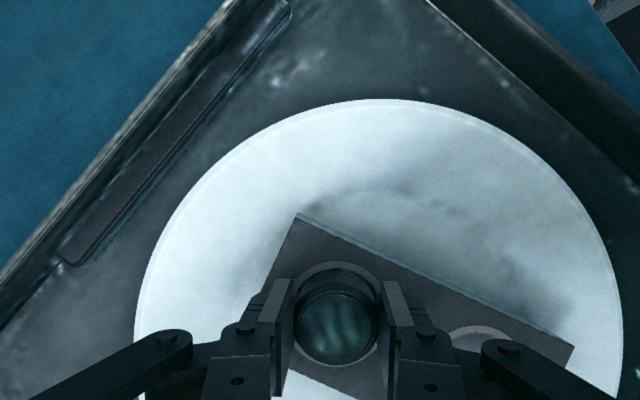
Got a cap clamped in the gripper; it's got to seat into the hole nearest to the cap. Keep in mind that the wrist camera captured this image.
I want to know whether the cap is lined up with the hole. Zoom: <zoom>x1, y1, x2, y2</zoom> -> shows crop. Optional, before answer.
<zoom>220, 210, 410, 400</zoom>
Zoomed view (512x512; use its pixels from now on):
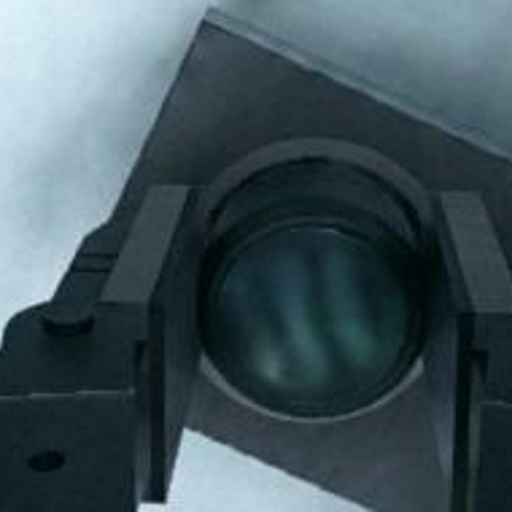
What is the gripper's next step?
Tilt the cap's tail end 6° right and 7° towards the camera, pivoting on its leading end. Shift the cap 0.32 cm away from the camera. Then push it straight in.
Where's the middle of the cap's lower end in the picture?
[313, 264]
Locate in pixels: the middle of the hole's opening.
[314, 280]
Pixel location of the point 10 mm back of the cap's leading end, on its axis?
[312, 297]
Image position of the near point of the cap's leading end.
[289, 165]
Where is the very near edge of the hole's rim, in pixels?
[287, 159]
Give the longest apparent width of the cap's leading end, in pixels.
212
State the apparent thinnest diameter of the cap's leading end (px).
198
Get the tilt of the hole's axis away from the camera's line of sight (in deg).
16
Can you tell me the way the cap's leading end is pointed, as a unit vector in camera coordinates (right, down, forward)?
[0.05, -0.17, 0.98]
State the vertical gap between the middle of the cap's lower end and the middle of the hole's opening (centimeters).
0.35
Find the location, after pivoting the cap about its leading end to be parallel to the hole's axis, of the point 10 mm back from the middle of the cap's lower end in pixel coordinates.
[317, 285]
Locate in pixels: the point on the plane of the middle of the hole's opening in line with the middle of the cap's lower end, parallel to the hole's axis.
[311, 257]
